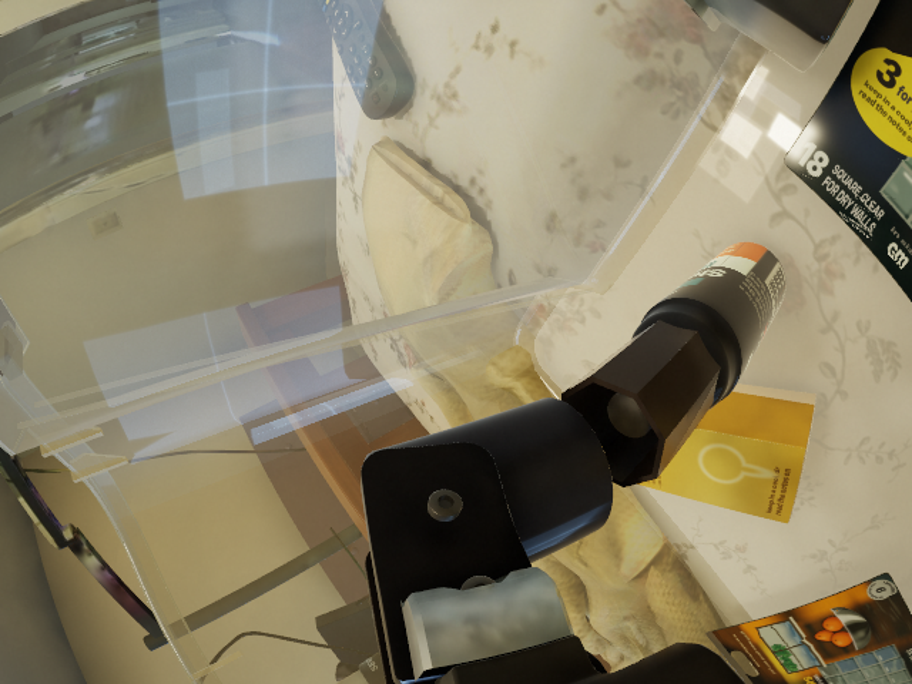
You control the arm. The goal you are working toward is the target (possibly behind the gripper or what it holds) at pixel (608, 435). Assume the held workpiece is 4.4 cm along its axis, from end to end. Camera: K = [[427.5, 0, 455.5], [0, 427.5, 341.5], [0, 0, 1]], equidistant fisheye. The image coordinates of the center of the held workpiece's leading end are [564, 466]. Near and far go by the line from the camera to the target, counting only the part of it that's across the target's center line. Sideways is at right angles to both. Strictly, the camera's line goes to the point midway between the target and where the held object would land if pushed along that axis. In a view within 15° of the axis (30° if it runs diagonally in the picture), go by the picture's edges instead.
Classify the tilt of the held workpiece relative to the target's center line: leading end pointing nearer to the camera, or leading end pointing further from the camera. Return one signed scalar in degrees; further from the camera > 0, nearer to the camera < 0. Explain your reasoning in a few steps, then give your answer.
Leading end at [564, 466]
10 mm back along its center line: [529, 481]
If it were straight, that would be at [536, 490]
The difference has a component of 0.8 px further from the camera
At about 2.18 px/mm, that's 0.8 / 2.18 = 0.4 mm
Its rear end leans asin(0.4 / 10) = 2° that way, so its leading end points nearer to the camera
Answer: -2

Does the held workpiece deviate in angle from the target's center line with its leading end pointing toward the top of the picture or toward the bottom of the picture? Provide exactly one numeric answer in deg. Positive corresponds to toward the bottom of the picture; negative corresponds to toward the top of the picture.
16

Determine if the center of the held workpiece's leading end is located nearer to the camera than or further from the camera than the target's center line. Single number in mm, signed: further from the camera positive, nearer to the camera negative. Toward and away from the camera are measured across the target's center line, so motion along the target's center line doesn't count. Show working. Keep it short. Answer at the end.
Leading end at [564, 466], target at [608, 435]
Gap along the axis ≈ 5.1 mm
Pushed straight on, it lands at [577, 455]
Its miss has a component of 36.5 px further from the camera
Scale that way ≈ 2.71 px/mm
Offset = 36.5 / 2.71 = 13.5 mm
Answer: 13.5

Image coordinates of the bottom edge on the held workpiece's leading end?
[597, 530]

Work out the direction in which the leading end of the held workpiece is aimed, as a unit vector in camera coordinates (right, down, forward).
[0.91, -0.21, 0.37]

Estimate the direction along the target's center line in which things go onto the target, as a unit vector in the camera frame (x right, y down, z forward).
[0.76, -0.39, 0.52]
